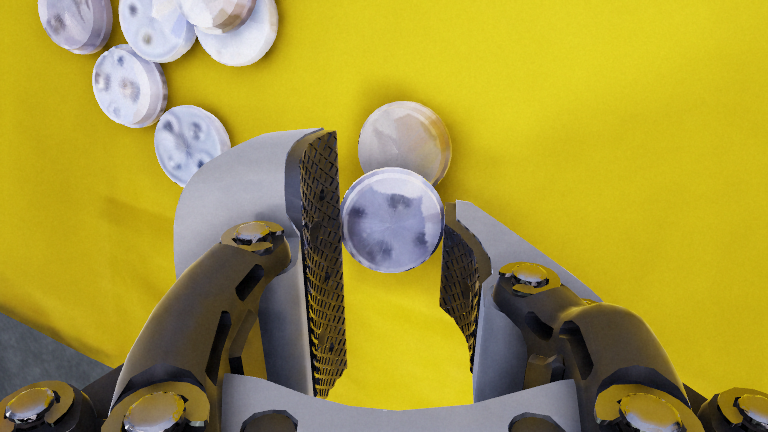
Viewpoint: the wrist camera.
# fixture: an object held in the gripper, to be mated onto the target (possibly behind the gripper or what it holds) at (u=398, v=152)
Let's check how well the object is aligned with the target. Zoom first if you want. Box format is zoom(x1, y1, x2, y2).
zoom(240, 60, 570, 390)
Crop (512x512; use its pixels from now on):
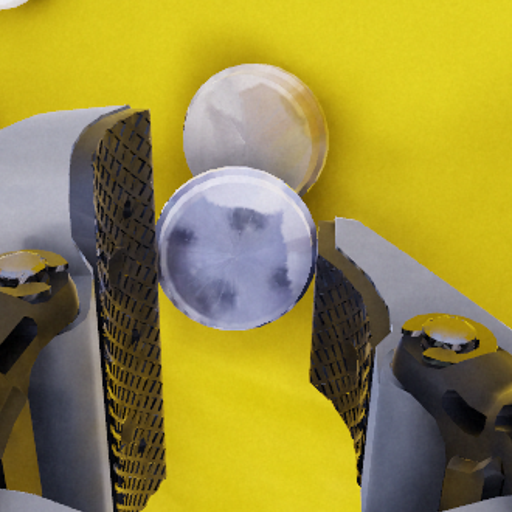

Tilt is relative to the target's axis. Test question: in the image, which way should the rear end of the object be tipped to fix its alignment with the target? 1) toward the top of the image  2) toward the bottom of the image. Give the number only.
2

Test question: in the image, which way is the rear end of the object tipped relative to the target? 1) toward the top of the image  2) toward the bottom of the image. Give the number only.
1

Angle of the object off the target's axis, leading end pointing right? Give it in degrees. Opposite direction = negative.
-22

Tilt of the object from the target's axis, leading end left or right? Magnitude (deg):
22° left

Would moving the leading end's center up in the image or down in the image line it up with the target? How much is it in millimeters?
14.3 mm up

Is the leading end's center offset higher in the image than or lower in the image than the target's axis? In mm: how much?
14.3 mm lower
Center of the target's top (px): (245, 143)
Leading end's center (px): (234, 247)
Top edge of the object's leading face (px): (234, 165)
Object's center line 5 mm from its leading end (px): (235, 254)
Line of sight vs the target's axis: 21°
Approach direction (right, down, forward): [0.35, -0.26, 0.90]
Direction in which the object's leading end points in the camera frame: [-0.02, -0.23, 0.97]
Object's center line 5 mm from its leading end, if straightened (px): (223, 255)
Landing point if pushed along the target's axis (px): (260, 227)
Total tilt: 22°
